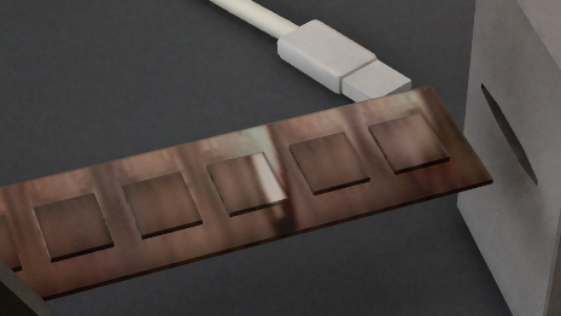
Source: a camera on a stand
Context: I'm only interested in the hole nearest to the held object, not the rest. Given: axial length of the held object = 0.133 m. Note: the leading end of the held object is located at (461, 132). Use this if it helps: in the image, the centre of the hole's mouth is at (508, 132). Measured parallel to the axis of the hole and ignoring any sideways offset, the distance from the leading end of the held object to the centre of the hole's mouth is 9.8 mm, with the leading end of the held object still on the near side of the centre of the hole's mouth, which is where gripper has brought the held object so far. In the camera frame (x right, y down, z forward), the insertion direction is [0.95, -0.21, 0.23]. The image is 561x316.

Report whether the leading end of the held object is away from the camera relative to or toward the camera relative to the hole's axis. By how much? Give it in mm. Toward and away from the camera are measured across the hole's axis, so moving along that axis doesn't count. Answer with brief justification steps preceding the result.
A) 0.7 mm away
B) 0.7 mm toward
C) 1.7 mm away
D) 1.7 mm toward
Leading end at (461, 132), hole at (508, 132)
Gap along the axis ≈ 9.8 mm
Pushed straight in, it lands at (509, 122)
Its miss has a component of 2.9 px toward the camera
Scale that way ≈ 1.74 px/mm
Offset = 2.9 / 1.74 = 1.7 mm
Final answer: D
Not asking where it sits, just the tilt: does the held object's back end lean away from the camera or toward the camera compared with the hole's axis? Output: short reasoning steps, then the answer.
If it were straight, the held object would be seen about 73° from end-on
It's seen about 68° from end-on
Its back end leans 73 - 68 = 5° toward the camera, so its leading end points away from the camera
Final answer: Toward
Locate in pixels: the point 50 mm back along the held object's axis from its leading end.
(207, 195)
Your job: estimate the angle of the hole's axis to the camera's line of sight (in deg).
71°
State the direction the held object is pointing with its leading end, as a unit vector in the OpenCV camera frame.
[0.92, -0.24, 0.30]
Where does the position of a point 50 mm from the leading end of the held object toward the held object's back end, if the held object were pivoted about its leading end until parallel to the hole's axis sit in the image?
(202, 186)
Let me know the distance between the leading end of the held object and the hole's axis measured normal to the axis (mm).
2.5 mm
